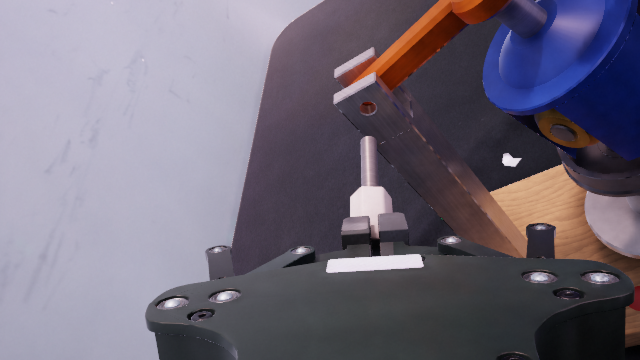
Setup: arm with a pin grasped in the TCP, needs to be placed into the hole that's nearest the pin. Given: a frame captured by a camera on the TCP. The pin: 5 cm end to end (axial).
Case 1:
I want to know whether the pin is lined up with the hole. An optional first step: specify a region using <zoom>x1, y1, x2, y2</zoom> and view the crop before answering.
<zoom>280, 60, 430, 210</zoom>
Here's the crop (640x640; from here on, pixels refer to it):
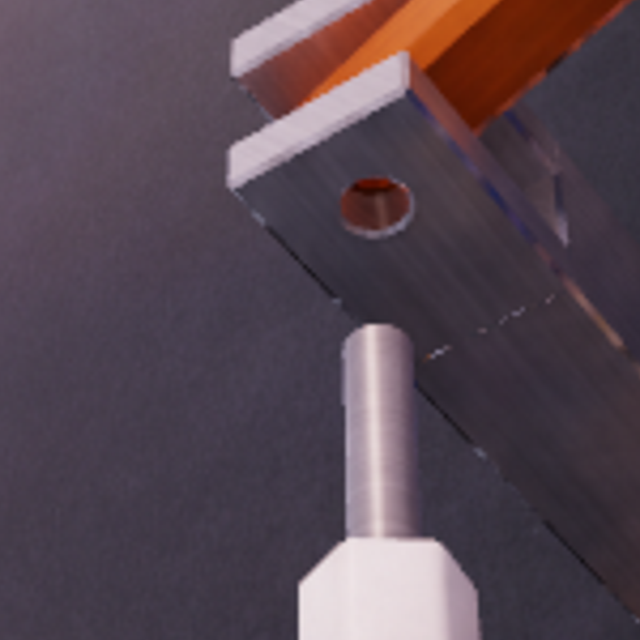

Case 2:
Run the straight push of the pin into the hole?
Yes. It's lined up and straight, so guide it straight in.
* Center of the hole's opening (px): (375, 206)
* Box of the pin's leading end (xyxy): [343, 317, 412, 366]
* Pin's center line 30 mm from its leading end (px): (387, 604)
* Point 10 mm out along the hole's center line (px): (377, 279)
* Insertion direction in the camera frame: [0.04, -0.75, 0.66]
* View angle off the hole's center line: 41°

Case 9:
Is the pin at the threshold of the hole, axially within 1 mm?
No
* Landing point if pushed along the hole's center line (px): (373, 204)
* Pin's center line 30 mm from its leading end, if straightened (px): (385, 607)
